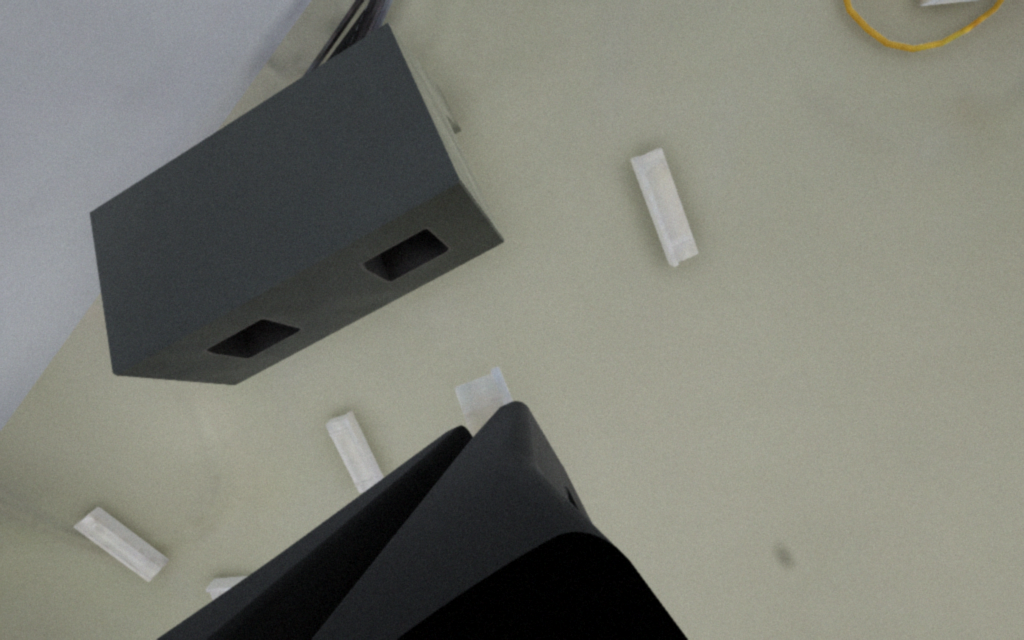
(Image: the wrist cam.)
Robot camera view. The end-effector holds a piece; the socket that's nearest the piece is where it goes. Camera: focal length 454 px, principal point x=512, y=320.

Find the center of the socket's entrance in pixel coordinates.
x=406, y=257
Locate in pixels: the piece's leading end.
x=476, y=378
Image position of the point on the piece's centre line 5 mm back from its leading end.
x=487, y=406
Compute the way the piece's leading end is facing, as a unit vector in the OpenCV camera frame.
[-0.38, -0.87, 0.33]
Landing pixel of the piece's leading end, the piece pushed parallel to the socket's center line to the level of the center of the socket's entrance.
x=429, y=260
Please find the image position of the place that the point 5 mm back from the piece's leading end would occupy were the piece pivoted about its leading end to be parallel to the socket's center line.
x=487, y=406
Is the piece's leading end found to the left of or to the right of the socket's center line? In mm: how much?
right, 3.3 mm
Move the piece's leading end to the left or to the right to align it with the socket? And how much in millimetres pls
left, 3.3 mm
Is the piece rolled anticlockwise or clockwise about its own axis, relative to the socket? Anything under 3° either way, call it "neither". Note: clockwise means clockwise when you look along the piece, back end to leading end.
clockwise
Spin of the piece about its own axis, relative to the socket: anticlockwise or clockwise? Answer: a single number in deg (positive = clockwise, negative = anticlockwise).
19
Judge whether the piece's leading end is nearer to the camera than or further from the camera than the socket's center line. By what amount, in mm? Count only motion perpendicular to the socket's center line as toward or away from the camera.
further, 3.9 mm
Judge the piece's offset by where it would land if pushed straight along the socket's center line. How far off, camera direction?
3.9 mm too far from the camera.
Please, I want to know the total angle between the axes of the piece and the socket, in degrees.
2°
